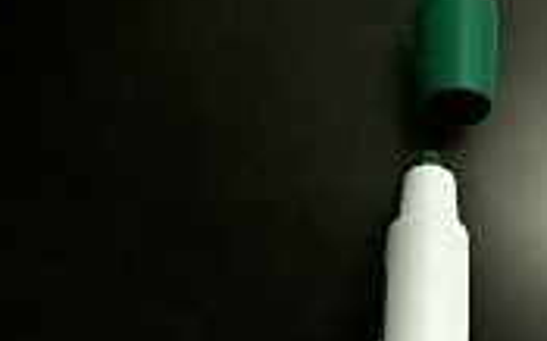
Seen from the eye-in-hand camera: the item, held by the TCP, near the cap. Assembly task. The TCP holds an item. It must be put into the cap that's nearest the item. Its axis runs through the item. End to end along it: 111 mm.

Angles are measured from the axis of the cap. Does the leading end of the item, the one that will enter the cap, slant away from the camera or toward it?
away
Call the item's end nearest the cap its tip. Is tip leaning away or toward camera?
away
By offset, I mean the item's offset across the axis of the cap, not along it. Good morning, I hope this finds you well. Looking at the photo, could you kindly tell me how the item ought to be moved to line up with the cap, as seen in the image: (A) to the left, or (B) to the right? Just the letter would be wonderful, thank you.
B
